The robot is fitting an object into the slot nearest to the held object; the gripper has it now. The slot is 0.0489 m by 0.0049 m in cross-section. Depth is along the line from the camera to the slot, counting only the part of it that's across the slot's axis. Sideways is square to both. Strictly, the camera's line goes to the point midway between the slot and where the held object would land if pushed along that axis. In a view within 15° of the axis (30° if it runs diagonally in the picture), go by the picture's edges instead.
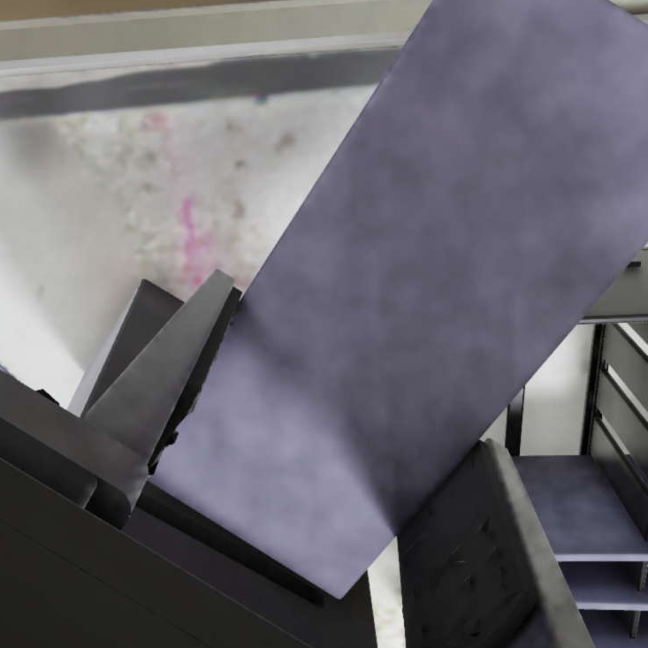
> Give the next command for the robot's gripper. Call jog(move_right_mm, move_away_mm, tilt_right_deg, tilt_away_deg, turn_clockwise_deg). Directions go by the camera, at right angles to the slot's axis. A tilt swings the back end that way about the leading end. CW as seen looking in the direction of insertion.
jog(-1.1, 2.0, 2, 0, -7)

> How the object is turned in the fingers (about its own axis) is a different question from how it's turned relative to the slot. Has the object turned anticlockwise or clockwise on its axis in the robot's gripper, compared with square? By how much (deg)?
1° clockwise
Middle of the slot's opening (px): [220, 544]
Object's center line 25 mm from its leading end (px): [306, 438]
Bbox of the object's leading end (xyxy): [134, 467, 336, 600]
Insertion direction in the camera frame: [-0.51, 0.76, 0.40]
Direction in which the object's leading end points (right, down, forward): [-0.49, 0.78, 0.40]
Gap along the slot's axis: 5.6 mm
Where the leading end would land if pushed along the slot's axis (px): [221, 552]
